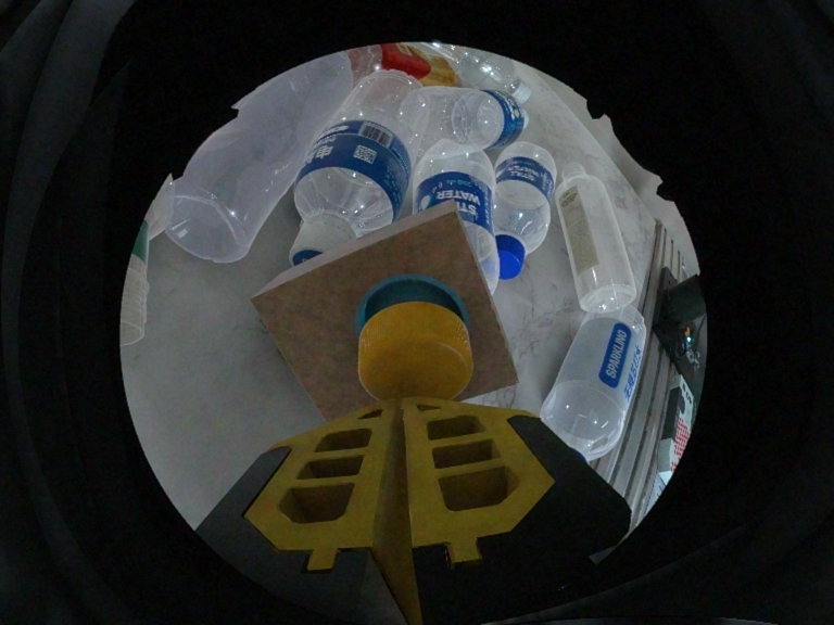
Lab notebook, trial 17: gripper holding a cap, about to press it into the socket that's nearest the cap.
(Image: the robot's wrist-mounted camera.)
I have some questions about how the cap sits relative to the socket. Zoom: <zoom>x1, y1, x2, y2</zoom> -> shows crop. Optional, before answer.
<zoom>320, 220, 540, 440</zoom>
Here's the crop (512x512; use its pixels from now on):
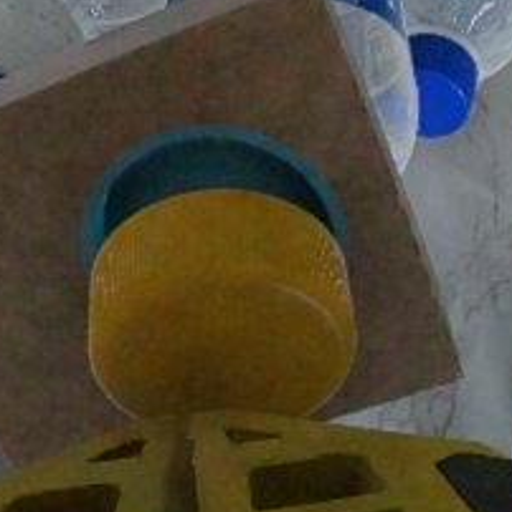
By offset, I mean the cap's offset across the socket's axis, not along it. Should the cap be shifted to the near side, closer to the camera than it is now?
No
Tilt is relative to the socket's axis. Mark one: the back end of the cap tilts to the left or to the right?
right
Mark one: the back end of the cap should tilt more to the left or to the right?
left
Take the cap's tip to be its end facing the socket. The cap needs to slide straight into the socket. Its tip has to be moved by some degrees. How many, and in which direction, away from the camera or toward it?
13 degrees, away from the camera.
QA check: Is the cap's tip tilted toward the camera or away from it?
The tip is tilted 13° toward the camera.
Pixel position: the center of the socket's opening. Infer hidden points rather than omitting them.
[213, 252]
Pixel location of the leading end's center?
[219, 289]
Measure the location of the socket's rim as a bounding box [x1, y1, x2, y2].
[92, 138, 335, 354]
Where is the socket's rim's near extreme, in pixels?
[234, 139]
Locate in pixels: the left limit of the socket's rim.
[93, 230]
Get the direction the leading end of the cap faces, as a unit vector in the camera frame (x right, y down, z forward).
[-0.05, -0.63, 0.78]
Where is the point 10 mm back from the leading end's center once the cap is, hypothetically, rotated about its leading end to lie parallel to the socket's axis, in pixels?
[211, 334]
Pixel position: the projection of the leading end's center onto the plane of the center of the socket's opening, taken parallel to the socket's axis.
[227, 239]
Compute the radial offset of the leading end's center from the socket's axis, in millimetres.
2.8 mm
